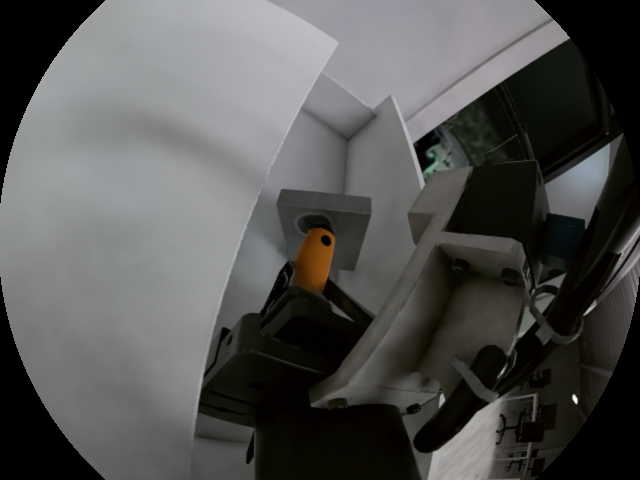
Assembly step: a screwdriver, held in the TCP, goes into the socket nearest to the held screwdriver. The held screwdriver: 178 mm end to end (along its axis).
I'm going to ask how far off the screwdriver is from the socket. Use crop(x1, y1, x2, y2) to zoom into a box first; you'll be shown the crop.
crop(270, 180, 370, 280)
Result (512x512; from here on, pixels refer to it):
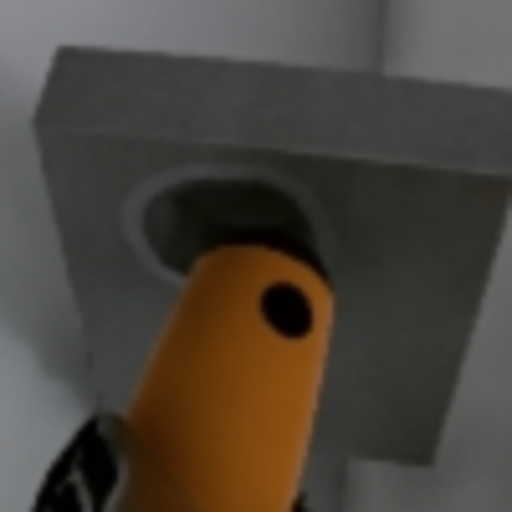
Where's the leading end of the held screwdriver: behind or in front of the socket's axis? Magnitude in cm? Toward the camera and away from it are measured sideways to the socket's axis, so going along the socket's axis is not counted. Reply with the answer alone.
In front, 0.28 cm
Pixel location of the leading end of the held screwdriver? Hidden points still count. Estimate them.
(272, 261)
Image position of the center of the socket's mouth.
(228, 235)
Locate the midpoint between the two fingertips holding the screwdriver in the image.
(186, 493)
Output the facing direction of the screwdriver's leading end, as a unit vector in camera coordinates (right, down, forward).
[0.26, -0.79, 0.56]
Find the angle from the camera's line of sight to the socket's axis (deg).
54°
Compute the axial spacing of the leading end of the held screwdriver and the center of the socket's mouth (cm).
0.56 cm
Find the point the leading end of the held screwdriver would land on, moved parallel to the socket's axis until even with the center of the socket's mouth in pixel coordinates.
(276, 233)
